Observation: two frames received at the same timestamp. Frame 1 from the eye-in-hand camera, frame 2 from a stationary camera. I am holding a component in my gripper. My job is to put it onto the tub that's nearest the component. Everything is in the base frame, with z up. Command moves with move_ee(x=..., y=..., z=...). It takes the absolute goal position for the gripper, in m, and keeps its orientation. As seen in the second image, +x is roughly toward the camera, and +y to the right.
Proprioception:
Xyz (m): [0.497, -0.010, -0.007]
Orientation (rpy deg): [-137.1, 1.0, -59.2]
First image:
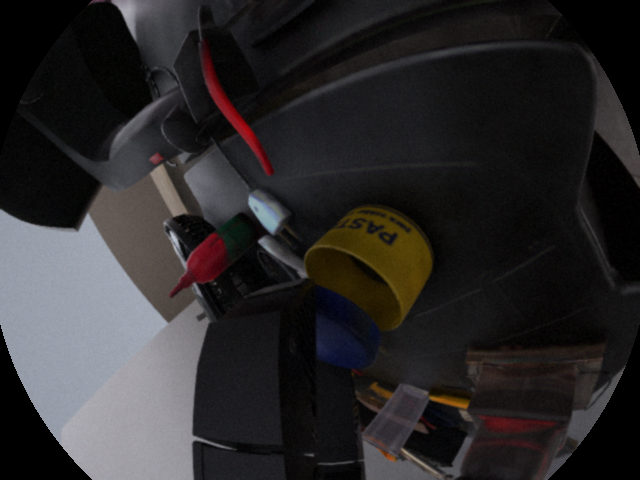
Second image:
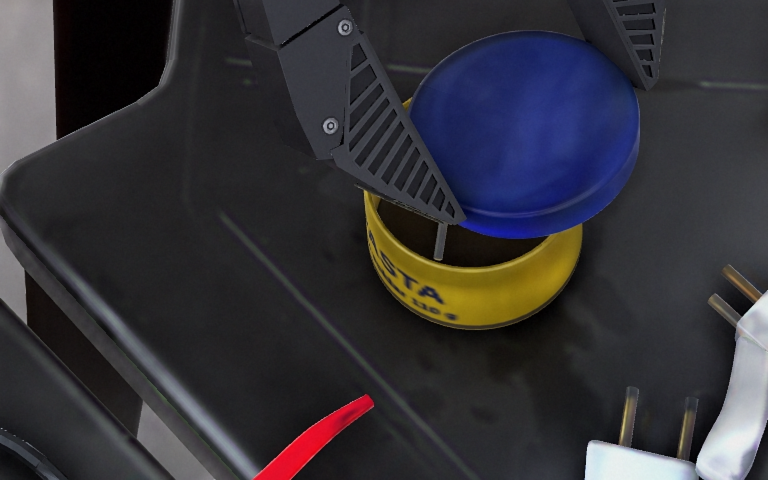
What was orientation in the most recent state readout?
[-137.1, 1.0, -59.2]

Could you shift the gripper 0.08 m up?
move_ee(x=0.497, y=-0.010, z=0.073)

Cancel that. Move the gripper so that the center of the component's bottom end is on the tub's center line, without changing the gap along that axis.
move_ee(x=0.496, y=-0.026, z=-0.007)
